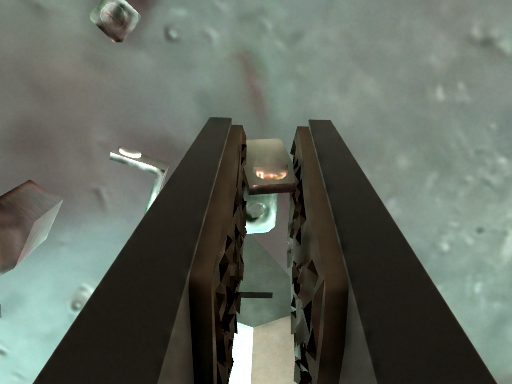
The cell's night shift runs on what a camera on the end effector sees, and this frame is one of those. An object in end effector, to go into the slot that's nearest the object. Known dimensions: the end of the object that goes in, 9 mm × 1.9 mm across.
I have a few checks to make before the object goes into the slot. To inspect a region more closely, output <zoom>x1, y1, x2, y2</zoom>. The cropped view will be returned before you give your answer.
<zoom>60, 84, 360, 384</zoom>
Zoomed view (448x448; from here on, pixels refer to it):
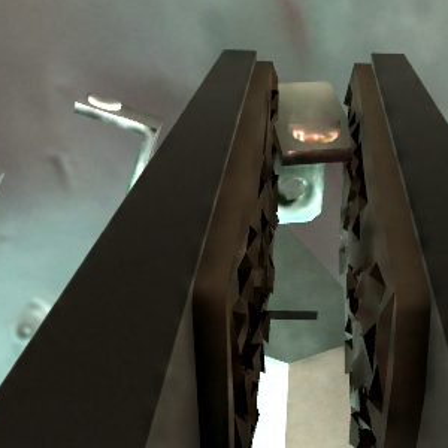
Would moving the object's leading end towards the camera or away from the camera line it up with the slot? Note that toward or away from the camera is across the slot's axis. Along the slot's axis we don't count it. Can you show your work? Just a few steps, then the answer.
Leading end at [288, 218], slot at [285, 315]
Gap along the axis ≈ 13.9 mm
Pushed straight in, it lands at [284, 303]
Its miss has a component of 11.4 px away from the camera
Scale that way ≈ 3.38 px/mm
Offset = 11.4 / 3.38 = 3.4 mm
So: Towards
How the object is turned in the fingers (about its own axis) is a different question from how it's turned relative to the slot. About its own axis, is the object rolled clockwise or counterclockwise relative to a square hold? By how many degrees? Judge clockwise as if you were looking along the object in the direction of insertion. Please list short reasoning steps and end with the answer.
Across its leading end, its midline runs from [258, 220] to [318, 215]
Square in the fingers, that would run from [257, 216] to [319, 220]
So it's rolled about 13° counterclockwise
So: Counterclockwise, 13 deg
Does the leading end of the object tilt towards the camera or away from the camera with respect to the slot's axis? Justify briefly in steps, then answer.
If it were straight, the object would be seen about 68° from end-on
It's seen about 49° from end-on
Its rear end leans 68 - 49 = 19° towards the camera, so its leading end points away from the camera
So: Away
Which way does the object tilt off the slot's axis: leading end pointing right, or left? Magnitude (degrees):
Left, 1 deg
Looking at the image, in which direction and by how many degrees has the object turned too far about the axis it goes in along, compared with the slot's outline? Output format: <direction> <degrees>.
counterclockwise 9
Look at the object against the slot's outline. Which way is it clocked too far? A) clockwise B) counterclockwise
B
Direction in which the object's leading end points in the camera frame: [-0.06, 0.80, 0.59]
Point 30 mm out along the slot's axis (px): [294, 115]
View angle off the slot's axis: 60 deg
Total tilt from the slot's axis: 20 deg
